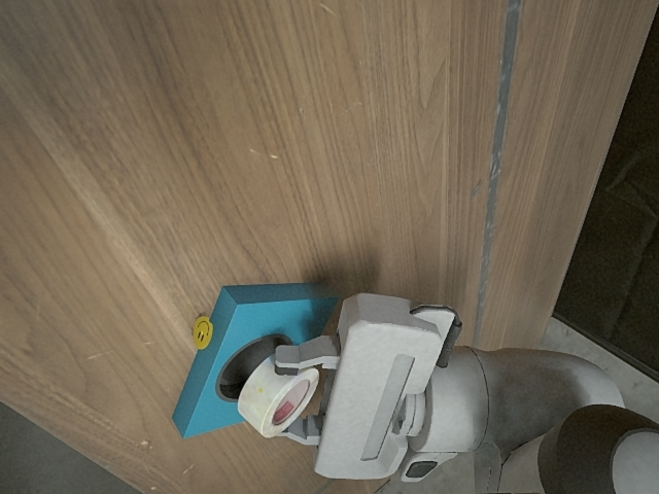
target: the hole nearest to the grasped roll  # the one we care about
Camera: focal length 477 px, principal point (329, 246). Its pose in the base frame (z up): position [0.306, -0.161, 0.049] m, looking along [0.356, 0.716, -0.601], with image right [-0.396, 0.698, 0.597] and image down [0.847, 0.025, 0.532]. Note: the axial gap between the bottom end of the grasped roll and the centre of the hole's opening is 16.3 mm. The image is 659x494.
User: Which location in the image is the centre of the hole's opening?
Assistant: (255, 369)

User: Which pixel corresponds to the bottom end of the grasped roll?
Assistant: (266, 381)

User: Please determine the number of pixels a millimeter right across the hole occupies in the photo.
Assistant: 1.2

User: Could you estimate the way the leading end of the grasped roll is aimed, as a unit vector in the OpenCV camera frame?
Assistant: [-0.75, -0.47, 0.45]

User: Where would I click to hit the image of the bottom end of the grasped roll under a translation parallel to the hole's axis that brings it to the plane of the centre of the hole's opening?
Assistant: (257, 368)

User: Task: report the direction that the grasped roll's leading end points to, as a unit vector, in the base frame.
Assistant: [0.06, -0.21, -0.98]

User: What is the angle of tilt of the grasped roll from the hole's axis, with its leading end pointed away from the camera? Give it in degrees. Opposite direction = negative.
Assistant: -6

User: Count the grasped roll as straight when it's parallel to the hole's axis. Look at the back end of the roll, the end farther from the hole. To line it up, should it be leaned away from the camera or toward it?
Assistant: Toward it

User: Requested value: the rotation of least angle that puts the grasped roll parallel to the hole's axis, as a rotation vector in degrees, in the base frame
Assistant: [12, 3, 0]

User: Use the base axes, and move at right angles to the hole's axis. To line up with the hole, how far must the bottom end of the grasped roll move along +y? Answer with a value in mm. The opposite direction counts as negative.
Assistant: -1.1

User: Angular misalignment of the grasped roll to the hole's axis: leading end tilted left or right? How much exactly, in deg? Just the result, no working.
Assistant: Left, 11 degrees
